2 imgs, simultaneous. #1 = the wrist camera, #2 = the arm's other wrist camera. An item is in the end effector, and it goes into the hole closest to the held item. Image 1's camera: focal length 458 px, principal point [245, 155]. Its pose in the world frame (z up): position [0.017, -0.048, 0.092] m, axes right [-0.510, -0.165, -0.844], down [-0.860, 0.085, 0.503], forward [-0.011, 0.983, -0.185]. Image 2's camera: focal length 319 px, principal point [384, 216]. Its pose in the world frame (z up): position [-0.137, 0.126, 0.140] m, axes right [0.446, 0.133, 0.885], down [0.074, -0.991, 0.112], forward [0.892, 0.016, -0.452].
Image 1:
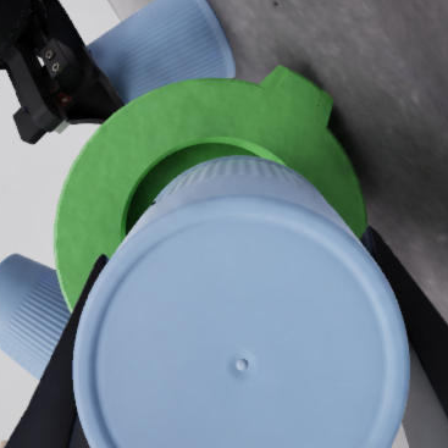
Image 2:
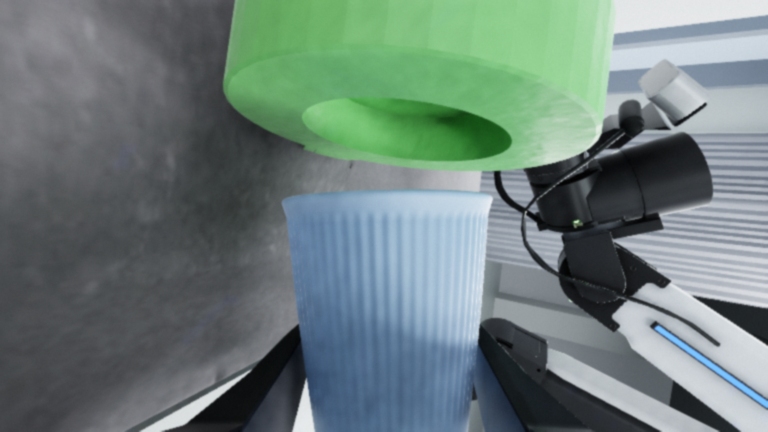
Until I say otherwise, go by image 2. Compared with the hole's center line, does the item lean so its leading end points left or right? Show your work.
Leading end at [386, 199]
50 mm back along its center line: [388, 322]
If it were straight, that would be at [370, 320]
The difference has a component of 18.3 px right
At about 2.44 px/mm, that's 18.3 / 2.44 = 7.5 mm
Its back end leans asin(7.5 / 50) = 9° that way, so its leading end points left
=> Left

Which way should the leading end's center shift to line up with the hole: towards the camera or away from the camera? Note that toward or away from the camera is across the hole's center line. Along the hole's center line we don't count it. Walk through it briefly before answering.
Leading end at [386, 199], hole at [404, 138]
Gap along the axis ≈ 28.6 mm
Pushed straight in, it lands at [395, 131]
Its miss has a component of 5.7 px towards the camera
Scale that way ≈ 0.64 px/mm
Offset = 5.7 / 0.64 = 8.9 mm
=> Away

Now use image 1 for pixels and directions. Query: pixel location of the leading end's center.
[240, 259]

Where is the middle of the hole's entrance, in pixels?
[219, 232]

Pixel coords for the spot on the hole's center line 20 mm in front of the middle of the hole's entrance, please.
[225, 236]

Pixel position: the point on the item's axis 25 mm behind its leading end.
[240, 271]

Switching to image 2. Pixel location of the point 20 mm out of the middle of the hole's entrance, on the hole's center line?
[398, 183]

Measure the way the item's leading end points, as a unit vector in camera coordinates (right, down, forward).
[-0.02, -1.00, 0.03]

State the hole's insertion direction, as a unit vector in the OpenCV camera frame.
[0.13, -0.99, 0.02]

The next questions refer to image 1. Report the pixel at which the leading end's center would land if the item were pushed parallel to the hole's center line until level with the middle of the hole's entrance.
[230, 251]

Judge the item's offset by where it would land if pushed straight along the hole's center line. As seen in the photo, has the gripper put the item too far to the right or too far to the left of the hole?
It has put it too far to the right.

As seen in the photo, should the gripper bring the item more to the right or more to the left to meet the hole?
It should bring it more to the left.
